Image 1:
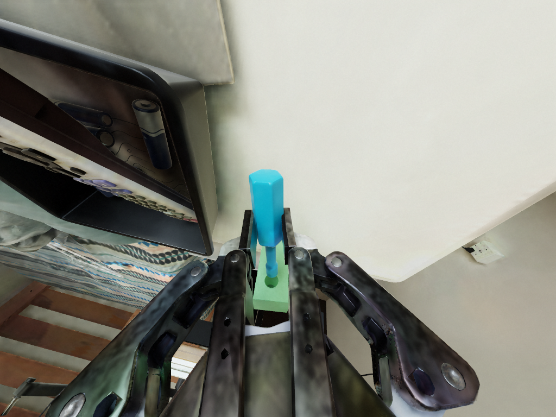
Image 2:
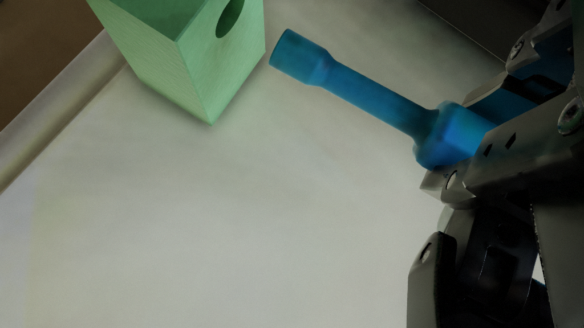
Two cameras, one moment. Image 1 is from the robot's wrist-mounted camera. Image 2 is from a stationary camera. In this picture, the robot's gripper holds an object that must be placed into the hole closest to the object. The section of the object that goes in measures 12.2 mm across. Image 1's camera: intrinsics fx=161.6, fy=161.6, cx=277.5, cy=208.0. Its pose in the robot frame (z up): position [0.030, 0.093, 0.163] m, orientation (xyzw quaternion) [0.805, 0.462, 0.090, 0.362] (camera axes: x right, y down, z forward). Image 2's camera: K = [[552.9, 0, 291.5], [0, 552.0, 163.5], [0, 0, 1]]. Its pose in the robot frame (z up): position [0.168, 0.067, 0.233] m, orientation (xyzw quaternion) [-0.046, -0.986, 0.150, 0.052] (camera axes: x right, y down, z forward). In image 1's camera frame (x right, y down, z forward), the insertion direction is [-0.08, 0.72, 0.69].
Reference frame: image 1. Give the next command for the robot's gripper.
Swing the object's back end 5° right and 6° toward the camera, pivoting on its leading end. Shift the object 1.6 mm toward the camera. Then guide it straight in.
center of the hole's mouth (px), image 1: (271, 280)
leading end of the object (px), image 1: (272, 272)
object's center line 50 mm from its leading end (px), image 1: (270, 239)
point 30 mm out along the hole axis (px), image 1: (273, 267)
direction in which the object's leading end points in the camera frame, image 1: [0.01, 0.79, 0.61]
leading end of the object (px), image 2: (277, 46)
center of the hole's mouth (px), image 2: (230, 15)
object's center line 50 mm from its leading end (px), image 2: (425, 127)
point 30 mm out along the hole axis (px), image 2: (316, 69)
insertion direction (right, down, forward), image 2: [-0.84, -0.54, 0.09]
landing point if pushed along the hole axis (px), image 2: (231, 17)
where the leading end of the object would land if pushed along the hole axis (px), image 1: (271, 279)
